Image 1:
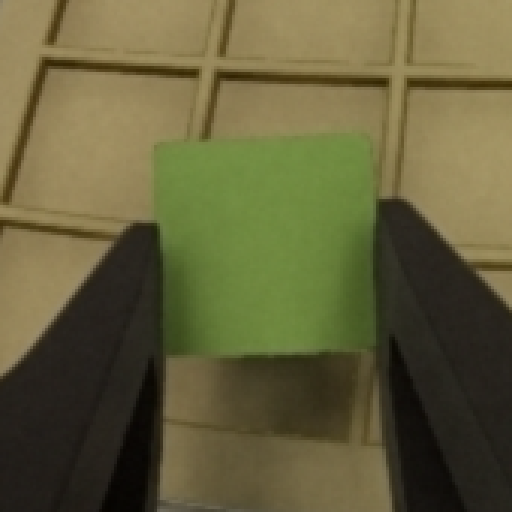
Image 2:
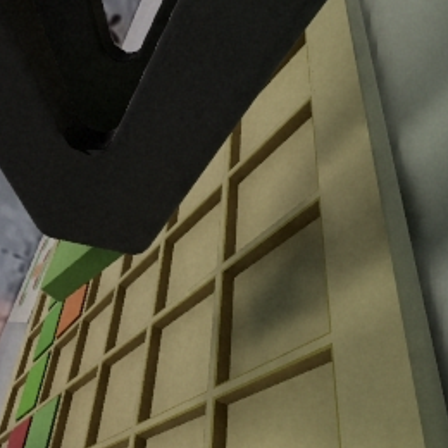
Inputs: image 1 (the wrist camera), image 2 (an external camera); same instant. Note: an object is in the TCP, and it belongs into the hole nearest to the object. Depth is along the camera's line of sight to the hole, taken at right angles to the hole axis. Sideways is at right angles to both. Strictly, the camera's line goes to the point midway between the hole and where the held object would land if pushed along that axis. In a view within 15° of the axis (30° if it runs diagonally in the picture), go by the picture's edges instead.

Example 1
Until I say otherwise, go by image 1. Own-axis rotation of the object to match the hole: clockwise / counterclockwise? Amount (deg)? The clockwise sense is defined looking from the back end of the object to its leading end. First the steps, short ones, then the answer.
Across its leading end, its midline runs from (157, 251) to (377, 242)
Matched to the hole, that would run from (158, 235) to (377, 259)
So it's rolled about 9° counterclockwise
Answer: Clockwise, 9 degrees
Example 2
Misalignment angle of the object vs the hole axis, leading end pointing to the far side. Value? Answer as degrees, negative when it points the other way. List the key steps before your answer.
If it were straight, the object would be seen about 21° from end-on
It's seen about 8° from end-on
Its back end leans 21 - 8 = 13° to the near side, so its leading end points to the far side
Answer: 13
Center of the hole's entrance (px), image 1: (259, 338)
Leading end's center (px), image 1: (267, 248)
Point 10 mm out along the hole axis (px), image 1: (245, 320)
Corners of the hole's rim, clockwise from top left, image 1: (181, 242), (369, 258), (345, 440), (146, 415)
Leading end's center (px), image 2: (124, 217)
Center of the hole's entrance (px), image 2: (264, 295)
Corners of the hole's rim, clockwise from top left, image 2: (222, 271), (317, 199), (328, 331), (215, 385)
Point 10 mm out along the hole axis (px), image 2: (221, 271)
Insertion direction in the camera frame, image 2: [0.80, 0.36, 0.48]
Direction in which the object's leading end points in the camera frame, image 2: [0.66, 0.53, 0.53]
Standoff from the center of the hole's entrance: 26.7 mm
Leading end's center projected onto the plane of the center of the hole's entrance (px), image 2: (247, 285)
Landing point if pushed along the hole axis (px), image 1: (299, 309)
